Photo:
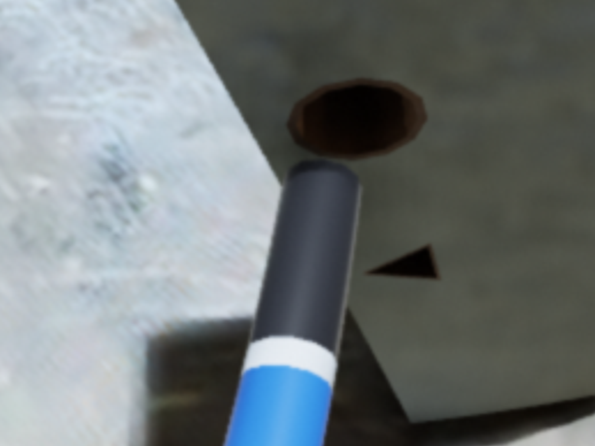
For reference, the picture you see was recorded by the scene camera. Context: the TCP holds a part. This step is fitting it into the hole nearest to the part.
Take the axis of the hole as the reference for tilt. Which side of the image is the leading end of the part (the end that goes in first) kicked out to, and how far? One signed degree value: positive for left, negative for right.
-8°
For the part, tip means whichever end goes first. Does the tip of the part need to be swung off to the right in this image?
No.
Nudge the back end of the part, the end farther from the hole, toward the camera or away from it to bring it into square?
Away from it
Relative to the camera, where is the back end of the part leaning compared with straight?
Toward the camera
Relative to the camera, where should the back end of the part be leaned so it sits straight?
Away from the camera
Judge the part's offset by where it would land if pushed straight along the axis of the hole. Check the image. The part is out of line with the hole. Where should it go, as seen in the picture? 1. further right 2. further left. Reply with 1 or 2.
1
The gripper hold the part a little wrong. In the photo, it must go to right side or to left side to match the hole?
Right side
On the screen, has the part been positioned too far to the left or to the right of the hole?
It has been positioned too far to the left.
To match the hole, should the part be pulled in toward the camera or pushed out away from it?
Pulled in
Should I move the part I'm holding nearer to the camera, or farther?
I should move it nearer.
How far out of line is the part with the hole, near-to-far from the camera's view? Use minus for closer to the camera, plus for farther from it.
+5.2 mm
